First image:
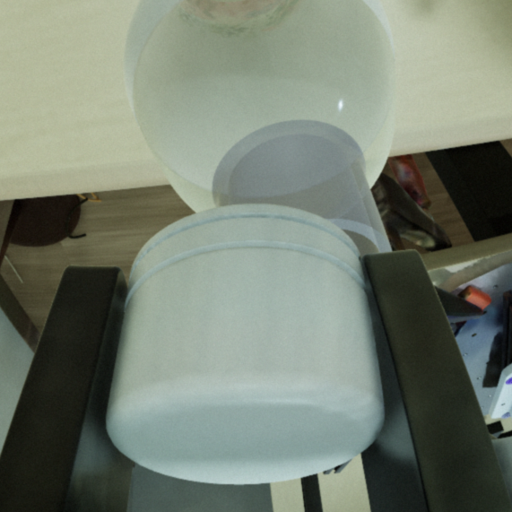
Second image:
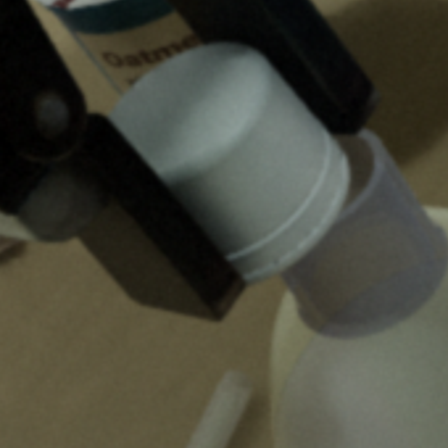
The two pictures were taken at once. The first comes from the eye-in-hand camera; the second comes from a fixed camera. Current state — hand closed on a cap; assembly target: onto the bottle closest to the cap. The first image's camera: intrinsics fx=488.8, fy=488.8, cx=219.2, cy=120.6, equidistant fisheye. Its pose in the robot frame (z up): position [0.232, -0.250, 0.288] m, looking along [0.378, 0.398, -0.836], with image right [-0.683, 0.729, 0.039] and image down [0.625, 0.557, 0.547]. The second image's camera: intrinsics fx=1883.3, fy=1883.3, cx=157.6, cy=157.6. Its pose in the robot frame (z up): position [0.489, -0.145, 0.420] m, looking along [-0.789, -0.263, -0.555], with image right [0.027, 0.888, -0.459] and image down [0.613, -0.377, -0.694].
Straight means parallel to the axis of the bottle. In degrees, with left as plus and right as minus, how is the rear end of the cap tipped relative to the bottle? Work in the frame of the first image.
+3°
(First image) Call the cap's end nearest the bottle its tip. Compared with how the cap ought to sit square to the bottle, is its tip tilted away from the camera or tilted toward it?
Away from the camera
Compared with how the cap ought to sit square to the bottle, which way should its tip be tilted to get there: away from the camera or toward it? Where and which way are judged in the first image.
Toward it
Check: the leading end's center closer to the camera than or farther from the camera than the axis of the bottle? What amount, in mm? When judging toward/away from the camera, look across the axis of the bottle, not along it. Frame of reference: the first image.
closer, 3.3 mm
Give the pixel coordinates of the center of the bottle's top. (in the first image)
(309, 281)
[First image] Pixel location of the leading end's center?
(246, 287)
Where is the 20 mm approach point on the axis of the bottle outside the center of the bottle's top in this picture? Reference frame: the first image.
(334, 409)
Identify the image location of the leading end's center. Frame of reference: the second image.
(261, 211)
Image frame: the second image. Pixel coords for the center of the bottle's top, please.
(309, 180)
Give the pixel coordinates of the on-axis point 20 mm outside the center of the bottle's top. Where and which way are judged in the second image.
(253, 87)
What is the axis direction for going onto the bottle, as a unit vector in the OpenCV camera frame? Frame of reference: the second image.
[0.46, 0.69, 0.55]
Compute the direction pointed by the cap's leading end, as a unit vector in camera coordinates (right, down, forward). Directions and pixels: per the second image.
[0.52, 0.66, 0.54]
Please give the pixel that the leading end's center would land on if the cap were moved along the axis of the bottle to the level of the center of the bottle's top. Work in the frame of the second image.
(266, 219)
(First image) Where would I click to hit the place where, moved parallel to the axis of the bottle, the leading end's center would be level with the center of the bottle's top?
(245, 277)
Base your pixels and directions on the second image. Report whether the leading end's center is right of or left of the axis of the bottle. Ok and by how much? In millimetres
left, 8.8 mm
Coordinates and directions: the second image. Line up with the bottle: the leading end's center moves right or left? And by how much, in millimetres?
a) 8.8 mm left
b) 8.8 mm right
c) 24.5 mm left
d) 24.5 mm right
b
